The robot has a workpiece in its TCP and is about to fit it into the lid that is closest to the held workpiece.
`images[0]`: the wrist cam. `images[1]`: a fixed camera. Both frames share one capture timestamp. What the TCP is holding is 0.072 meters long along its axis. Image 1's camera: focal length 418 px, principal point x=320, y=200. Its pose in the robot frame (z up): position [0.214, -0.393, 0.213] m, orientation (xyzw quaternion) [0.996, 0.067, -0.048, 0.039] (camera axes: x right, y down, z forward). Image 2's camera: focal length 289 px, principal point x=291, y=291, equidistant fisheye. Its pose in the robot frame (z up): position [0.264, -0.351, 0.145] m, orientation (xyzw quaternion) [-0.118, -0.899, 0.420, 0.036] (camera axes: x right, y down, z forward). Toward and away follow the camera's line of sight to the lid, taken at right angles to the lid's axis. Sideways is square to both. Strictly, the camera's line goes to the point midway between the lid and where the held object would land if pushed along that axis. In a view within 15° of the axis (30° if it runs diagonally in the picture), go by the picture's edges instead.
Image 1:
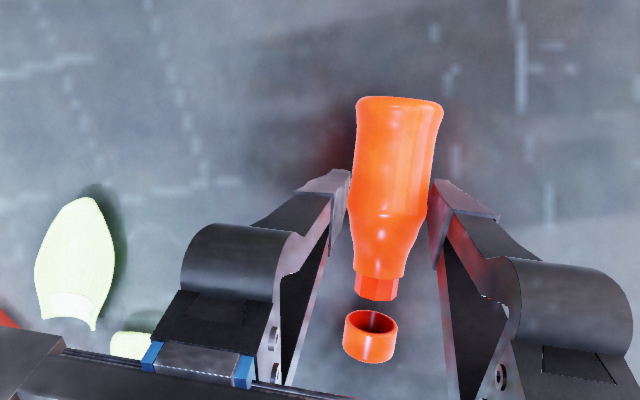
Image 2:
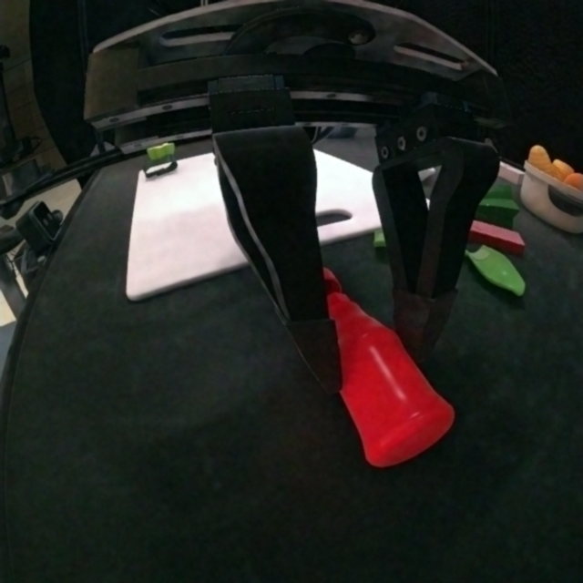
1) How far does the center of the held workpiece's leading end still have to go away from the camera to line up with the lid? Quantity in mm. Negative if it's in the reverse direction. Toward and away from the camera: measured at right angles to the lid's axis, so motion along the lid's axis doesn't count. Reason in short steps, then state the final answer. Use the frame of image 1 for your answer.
Image 1: leading end at x=375, y=293, lid at x=371, y=321
Image 2: leading end at x=333, y=306, lid at x=322, y=295
Let g be the gap along the axis, d the offset away from image 1's camera, and s the offset to the right in image 1
s ≈ -0.4 mm
In image 1 it looks 10.6 mm out along the axis: 0.89 g + 0.45 d = 10.6
In image 2 it looks 1.4 mm across the axis (right is positive): -0.49 d - 0.87 s = 1.4
Solving: g = 13.0 mm, d = -2.1 mm
Final answer: 2.1
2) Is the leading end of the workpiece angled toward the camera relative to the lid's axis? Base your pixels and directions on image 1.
yes
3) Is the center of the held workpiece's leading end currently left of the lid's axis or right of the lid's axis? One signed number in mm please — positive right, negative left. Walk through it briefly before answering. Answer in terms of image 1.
Leading end at x=375, y=293, lid at x=371, y=321
Gap along the axis ≈ 12.9 mm
Pushed straight in, it lands at x=370, y=324
Its miss has a component of 0.9 px left
Scale that way ≈ 2.62 px/mm
Offset = 0.9 / 2.62 = 0.3 mm
Final answer: -0.3
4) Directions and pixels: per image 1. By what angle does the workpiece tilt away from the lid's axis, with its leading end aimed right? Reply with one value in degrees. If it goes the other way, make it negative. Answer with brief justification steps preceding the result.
Leading end at x=375, y=293
50 mm back along its center line: x=392, y=161
If it were straight, that would be at x=395, y=162
The difference has a component of 3.1 px left
At about 2.84 px/mm, that's 3.1 / 2.84 = 1.1 mm
Its tail end leans asin(1.1 / 50) = 1° that way, so its leading end points right
Final answer: 1
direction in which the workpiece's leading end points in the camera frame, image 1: [-0.10, 0.98, 0.17]
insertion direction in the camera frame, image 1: [-0.12, 0.97, 0.20]
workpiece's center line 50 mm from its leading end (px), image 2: x=385, y=393
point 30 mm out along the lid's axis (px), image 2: x=346, y=334
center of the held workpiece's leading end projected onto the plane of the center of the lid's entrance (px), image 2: x=323, y=291
